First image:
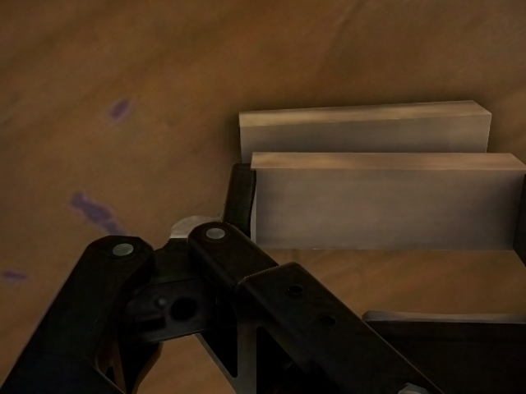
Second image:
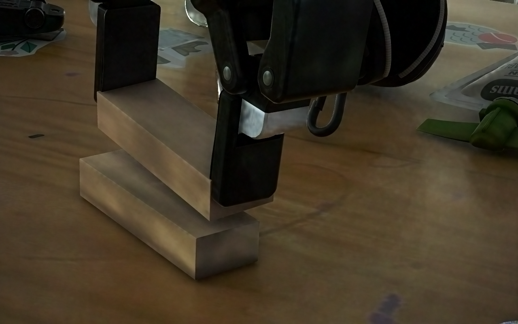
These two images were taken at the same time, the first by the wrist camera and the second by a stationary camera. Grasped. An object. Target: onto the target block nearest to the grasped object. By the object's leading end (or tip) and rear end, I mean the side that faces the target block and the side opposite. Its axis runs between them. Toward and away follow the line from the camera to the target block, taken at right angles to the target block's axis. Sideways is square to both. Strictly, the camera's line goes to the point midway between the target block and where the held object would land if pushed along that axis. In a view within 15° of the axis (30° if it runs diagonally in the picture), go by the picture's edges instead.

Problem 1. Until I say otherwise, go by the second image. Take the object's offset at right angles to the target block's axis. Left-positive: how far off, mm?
-5 mm
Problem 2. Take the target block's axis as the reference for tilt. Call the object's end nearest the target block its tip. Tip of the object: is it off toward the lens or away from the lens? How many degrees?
Away from the lens, 6°
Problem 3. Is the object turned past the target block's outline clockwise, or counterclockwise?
clockwise
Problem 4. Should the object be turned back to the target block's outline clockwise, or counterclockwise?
counterclockwise
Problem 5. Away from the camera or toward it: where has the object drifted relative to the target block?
Away from it
